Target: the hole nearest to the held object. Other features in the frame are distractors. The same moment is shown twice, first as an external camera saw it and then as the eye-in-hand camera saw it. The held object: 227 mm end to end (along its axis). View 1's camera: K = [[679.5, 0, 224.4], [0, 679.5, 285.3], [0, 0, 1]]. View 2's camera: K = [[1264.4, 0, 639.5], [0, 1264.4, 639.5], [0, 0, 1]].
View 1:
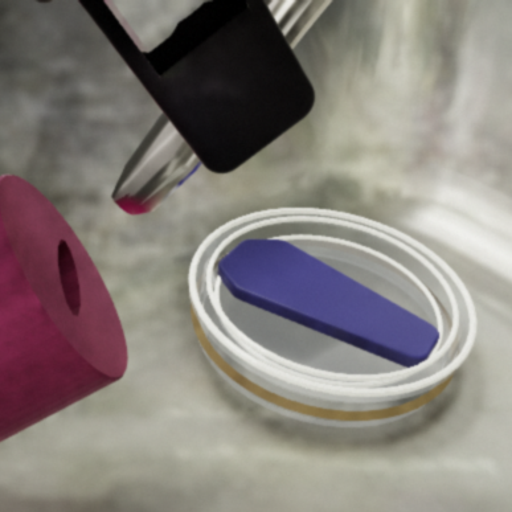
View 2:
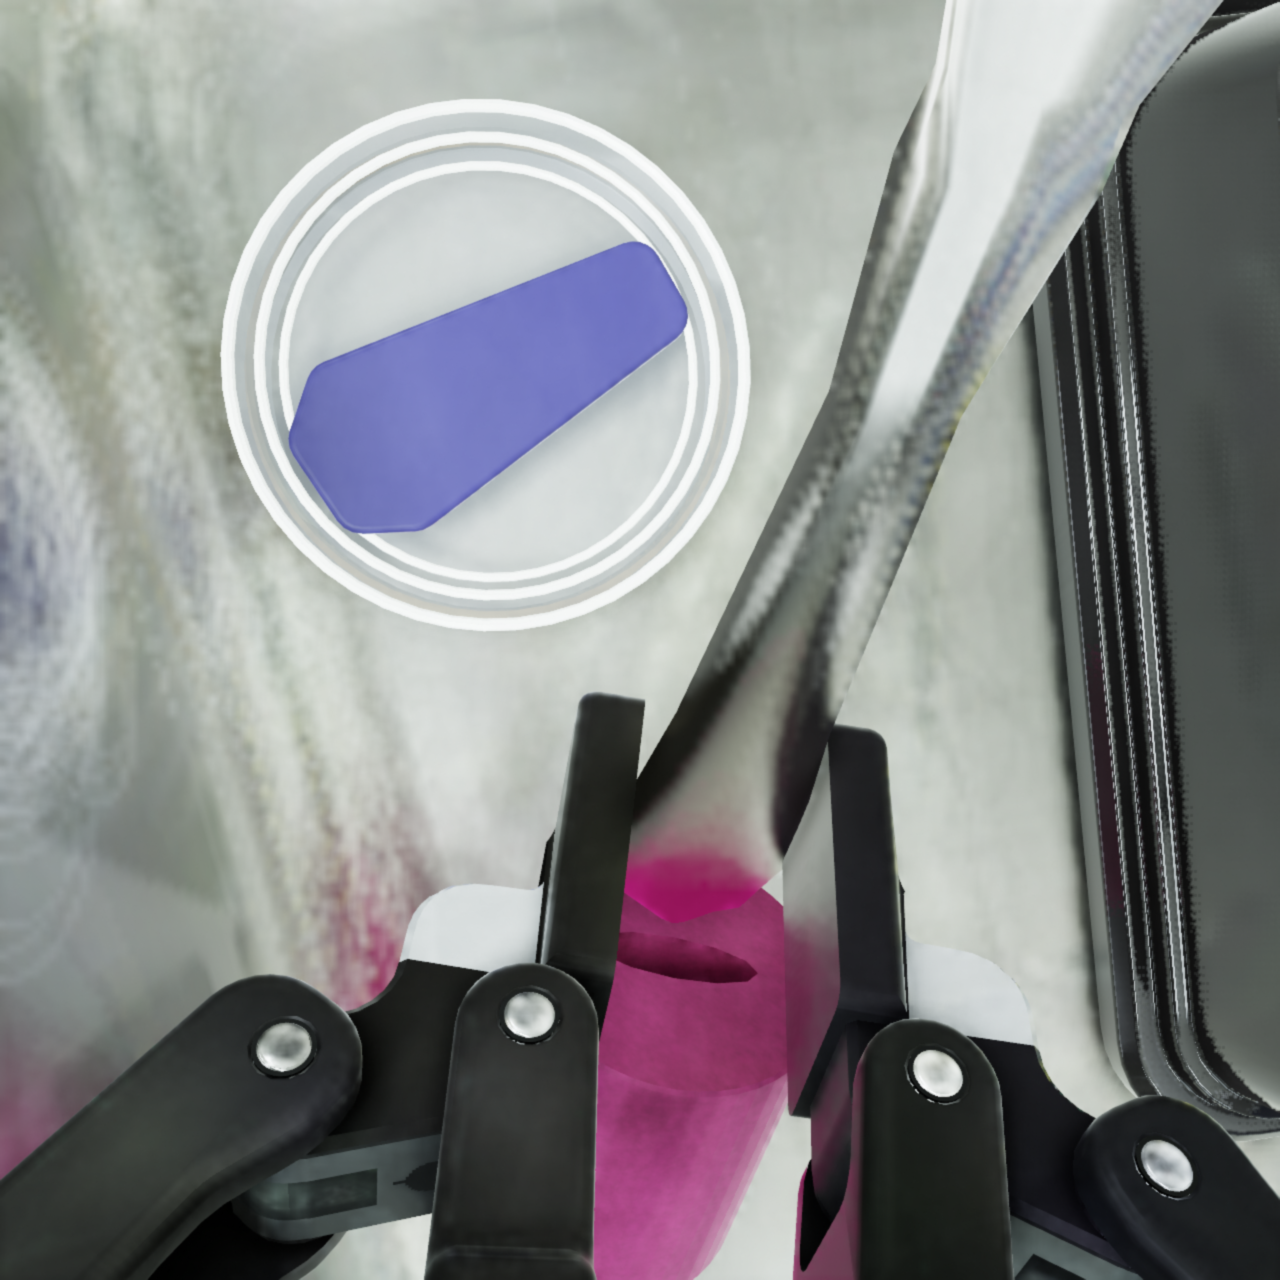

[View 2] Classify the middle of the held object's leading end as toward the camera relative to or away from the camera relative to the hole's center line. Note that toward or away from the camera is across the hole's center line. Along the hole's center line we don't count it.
Toward
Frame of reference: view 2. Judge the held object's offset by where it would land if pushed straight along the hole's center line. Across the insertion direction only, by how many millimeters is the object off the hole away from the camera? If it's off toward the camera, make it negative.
-6.4 mm
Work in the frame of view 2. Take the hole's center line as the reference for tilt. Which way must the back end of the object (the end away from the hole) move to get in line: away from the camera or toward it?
Away from the camera
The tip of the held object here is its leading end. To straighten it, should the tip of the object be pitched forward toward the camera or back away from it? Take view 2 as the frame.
The tip should be pitched forward toward the camera.
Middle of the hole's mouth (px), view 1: [69, 275]
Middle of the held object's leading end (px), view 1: [123, 204]
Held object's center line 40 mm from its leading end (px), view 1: [264, 39]
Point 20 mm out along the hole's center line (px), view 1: [157, 227]
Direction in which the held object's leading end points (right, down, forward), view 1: [-0.66, 0.69, 0.29]
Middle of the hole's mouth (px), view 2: [674, 957]
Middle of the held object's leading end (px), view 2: [674, 901]
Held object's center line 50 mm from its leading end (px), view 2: [763, 704]
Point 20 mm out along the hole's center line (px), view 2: [708, 857]
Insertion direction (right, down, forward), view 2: [-0.22, 0.81, 0.54]
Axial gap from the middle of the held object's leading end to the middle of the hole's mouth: 16.3 mm
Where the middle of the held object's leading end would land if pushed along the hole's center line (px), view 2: [647, 983]
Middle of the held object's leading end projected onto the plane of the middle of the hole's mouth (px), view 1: [51, 244]
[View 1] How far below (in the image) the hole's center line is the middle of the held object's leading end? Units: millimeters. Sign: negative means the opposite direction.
-6.9
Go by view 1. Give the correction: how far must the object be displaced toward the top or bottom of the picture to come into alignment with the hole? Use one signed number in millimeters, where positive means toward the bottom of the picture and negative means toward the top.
+6.9 mm
